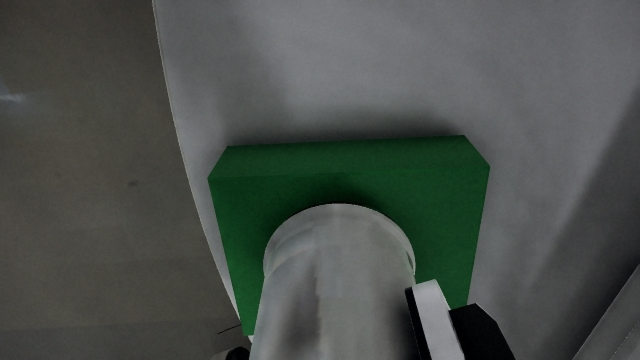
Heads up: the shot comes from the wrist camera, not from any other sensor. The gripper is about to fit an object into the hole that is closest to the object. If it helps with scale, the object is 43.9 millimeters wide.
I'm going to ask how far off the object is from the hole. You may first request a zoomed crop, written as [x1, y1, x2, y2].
[190, 60, 490, 360]
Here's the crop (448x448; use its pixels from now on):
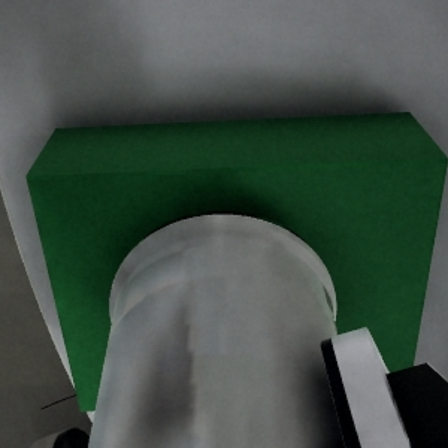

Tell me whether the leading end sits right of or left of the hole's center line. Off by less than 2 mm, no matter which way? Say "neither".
neither

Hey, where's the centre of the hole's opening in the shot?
[221, 301]

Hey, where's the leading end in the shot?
[221, 305]

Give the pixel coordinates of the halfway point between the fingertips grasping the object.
[215, 406]

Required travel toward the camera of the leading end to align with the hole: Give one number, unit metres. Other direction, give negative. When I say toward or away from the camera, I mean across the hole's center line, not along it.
-0.0062

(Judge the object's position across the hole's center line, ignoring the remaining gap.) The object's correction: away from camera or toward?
Away from the camera.

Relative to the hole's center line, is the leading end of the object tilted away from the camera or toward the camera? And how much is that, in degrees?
Toward, 1°

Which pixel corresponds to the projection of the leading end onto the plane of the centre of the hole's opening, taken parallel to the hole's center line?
[221, 278]

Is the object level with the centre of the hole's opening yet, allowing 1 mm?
No

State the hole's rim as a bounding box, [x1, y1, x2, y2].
[116, 210, 329, 377]

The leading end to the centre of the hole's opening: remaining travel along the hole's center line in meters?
0.0083 m
